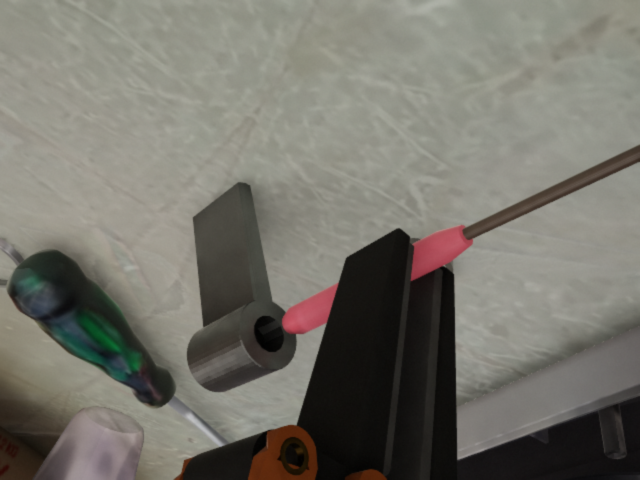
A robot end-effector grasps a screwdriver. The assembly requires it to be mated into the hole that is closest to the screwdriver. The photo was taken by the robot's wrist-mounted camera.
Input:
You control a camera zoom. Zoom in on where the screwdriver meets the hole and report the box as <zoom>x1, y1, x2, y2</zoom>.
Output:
<zoom>210, 260, 320, 370</zoom>
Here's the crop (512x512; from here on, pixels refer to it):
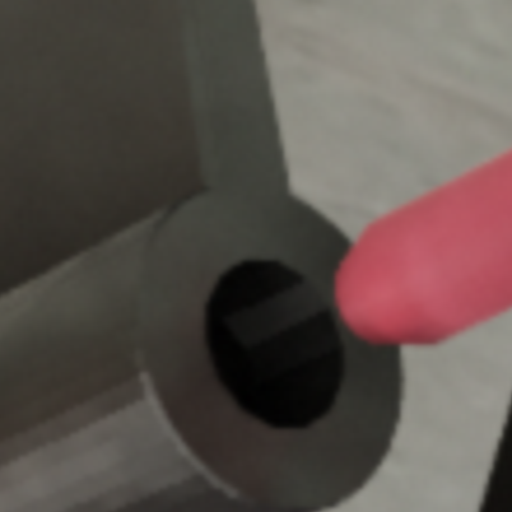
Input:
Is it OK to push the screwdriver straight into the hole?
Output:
No. Shift the screwdriver 4.7 mm toward the viewer. Then guide it straight in.
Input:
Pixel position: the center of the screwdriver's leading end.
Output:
(371, 298)
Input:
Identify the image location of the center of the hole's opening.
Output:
(275, 342)
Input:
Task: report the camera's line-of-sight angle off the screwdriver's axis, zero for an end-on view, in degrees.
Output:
45
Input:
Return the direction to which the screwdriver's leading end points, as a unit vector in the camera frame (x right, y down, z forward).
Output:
[-0.68, 0.40, 0.62]
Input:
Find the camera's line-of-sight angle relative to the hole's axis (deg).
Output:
43
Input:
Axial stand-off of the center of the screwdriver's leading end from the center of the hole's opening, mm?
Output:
5.9 mm
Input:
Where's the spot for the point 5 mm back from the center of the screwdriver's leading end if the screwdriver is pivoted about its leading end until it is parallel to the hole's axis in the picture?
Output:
(416, 277)
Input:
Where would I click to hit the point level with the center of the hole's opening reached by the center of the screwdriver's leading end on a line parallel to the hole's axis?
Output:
(319, 323)
